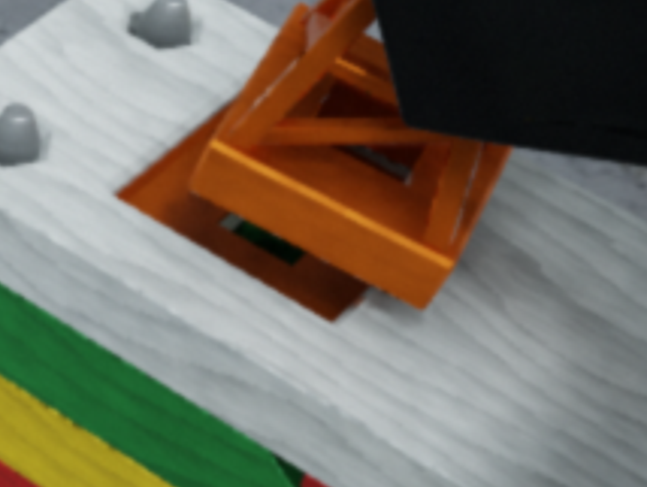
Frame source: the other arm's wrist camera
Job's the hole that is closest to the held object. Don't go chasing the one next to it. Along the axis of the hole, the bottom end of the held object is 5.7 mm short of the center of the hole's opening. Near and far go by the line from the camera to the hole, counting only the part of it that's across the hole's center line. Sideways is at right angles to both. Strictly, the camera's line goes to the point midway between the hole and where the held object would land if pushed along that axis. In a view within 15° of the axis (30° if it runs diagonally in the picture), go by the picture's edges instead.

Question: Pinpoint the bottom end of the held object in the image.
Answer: (343, 177)

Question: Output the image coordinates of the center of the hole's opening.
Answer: (288, 191)

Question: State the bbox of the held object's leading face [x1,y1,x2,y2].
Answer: [182, 50, 497, 316]

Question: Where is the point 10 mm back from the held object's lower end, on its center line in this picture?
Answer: (381, 114)

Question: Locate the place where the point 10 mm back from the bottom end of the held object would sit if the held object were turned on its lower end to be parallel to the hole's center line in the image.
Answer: (371, 107)

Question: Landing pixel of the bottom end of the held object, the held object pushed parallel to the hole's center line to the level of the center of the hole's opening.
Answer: (328, 215)

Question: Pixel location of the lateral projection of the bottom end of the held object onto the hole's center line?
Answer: (303, 153)

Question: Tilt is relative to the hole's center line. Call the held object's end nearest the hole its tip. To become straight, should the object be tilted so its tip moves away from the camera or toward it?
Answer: It should be tilted so its tip moves toward the camera.

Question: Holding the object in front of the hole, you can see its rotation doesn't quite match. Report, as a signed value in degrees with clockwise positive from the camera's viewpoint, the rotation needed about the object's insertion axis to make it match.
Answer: +12 degrees

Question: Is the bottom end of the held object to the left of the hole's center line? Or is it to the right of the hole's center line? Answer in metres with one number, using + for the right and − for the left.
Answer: 0.005

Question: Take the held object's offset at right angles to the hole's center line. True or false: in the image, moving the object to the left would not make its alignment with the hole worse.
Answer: True

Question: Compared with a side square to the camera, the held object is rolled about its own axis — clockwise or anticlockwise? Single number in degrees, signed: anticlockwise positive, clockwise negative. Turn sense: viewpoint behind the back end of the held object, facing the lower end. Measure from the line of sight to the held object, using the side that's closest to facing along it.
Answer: 1
